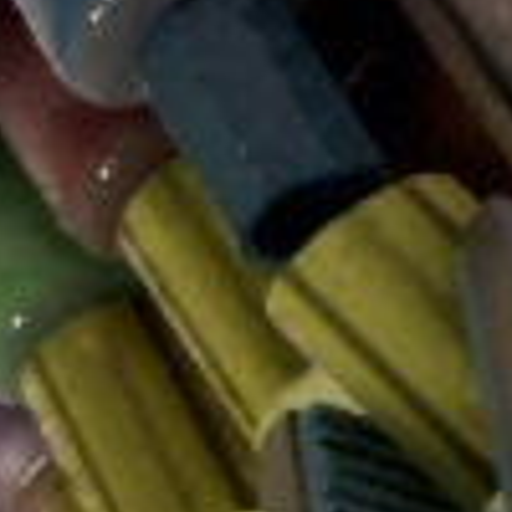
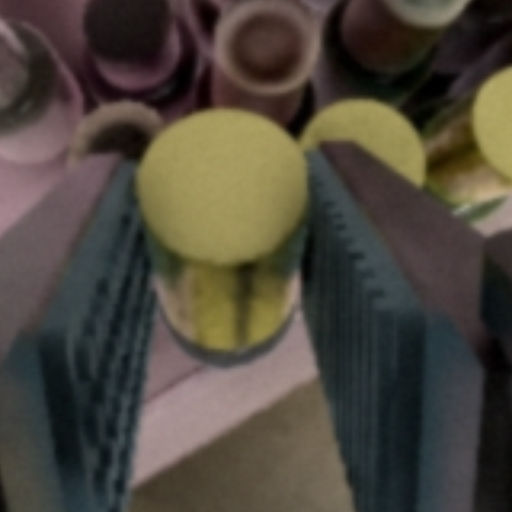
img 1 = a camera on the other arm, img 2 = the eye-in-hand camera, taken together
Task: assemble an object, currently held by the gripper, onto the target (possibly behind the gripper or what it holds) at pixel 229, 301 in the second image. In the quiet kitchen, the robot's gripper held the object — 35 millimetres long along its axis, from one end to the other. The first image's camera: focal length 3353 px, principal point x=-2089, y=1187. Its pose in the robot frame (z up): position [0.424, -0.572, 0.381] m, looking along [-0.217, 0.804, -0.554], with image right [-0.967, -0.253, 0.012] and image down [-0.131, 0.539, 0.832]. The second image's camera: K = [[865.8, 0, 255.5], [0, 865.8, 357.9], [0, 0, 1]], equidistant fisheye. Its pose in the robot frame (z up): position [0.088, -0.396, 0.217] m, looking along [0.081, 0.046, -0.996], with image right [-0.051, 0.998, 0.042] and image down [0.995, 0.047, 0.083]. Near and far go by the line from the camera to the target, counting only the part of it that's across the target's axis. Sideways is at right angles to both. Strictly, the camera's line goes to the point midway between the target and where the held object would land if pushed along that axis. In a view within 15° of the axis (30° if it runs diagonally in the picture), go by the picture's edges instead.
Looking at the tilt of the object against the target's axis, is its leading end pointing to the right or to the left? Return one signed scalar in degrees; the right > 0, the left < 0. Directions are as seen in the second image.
1
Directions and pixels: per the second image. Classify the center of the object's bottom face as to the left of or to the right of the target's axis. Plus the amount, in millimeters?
0.4 mm left
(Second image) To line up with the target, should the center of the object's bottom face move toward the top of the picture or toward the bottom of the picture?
down
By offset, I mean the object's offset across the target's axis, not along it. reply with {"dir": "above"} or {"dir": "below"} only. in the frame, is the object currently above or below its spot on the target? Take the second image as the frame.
{"dir": "above"}
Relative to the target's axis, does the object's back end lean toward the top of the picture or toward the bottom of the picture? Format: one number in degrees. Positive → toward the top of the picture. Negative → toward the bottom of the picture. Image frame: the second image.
19
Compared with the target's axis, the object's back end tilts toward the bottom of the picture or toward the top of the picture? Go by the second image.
up
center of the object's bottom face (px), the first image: x=356, y=246
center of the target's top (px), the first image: x=315, y=215
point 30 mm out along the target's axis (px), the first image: x=428, y=400
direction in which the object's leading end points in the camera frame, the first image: [-0.34, -0.81, 0.48]
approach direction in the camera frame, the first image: [-0.01, -0.83, 0.55]
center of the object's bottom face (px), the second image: x=227, y=284
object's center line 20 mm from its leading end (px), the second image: x=225, y=233
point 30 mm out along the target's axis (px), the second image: x=232, y=305
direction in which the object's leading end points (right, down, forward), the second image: [-0.02, 0.25, 0.97]
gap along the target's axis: 5.0 mm
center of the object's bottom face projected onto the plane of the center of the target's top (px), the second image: x=226, y=284
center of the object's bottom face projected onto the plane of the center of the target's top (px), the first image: x=338, y=216
